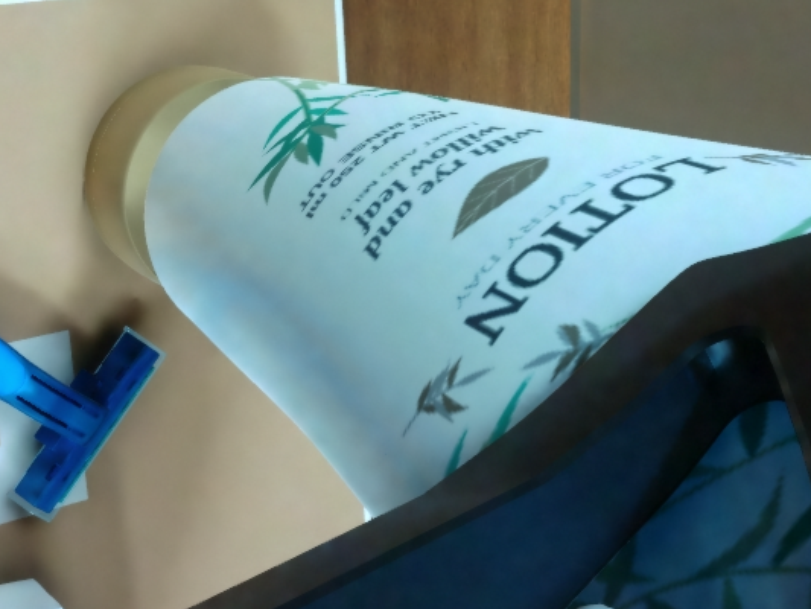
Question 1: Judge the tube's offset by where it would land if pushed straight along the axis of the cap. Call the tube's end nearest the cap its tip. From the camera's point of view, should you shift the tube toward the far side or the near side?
The far side
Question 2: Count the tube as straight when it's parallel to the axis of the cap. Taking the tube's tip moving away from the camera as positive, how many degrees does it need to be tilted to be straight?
-9°
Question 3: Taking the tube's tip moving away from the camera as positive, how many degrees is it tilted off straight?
9°
